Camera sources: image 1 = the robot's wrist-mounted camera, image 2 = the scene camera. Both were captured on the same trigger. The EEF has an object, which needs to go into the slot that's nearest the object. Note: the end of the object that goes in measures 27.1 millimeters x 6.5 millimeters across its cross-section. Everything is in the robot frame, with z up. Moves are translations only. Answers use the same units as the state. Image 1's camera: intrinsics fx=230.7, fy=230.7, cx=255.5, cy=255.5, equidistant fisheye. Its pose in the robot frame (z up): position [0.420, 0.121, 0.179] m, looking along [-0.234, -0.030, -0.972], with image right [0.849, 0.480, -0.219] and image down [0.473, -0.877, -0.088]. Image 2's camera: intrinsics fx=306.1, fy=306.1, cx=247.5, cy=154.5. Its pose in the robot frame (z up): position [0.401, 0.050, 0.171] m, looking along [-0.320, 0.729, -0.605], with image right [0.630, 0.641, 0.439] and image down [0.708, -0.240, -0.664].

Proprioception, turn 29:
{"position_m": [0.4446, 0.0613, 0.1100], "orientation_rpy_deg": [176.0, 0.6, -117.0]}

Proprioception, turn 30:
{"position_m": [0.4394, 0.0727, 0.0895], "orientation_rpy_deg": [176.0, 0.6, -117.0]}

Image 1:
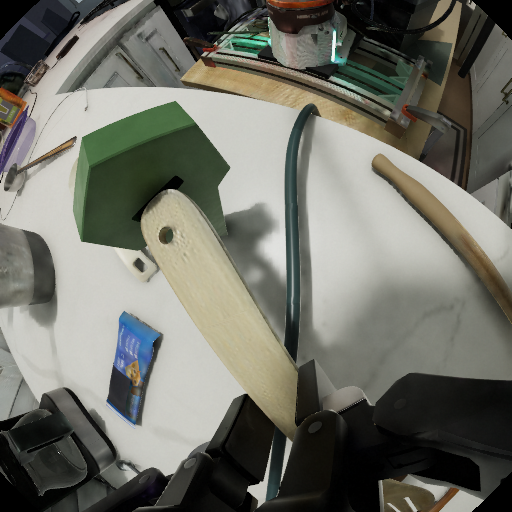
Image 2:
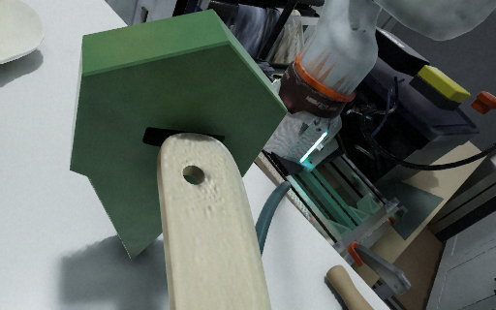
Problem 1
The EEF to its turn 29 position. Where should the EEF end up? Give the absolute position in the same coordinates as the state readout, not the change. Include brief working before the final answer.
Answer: Now at [0.4394, 0.0727, 0.0895]
Move by [0.0052, -0.0114, 0.0205]
x: 0.4394 + 0.0052 = 0.4446
y: 0.0727 - 0.0114 = 0.0613
z: 0.0895 + 0.0205 = 0.1100
Final answer: [0.4446, 0.0613, 0.1100]

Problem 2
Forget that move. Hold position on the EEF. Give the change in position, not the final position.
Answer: [0.0000, 0.0000, 0.0000]

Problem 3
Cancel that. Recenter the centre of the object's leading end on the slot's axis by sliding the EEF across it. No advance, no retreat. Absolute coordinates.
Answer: [0.4388, 0.0714, 0.0857]
